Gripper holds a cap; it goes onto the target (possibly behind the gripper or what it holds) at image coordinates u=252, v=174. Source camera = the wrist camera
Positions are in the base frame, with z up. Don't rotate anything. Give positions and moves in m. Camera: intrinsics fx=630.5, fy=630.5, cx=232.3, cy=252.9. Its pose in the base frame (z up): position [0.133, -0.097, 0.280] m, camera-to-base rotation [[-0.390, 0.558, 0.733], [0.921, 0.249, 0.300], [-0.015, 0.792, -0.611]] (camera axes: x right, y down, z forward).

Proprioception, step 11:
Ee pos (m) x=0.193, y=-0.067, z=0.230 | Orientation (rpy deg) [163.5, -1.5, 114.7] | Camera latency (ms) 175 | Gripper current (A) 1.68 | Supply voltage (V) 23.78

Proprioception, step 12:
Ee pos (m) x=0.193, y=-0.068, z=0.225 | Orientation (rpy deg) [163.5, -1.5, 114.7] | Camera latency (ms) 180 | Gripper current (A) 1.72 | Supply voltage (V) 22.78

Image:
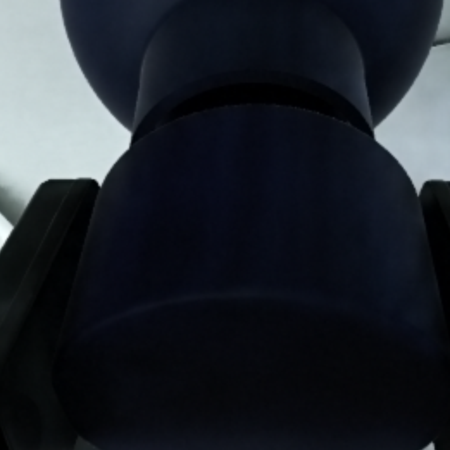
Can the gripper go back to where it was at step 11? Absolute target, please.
x=0.193, y=-0.067, z=0.230
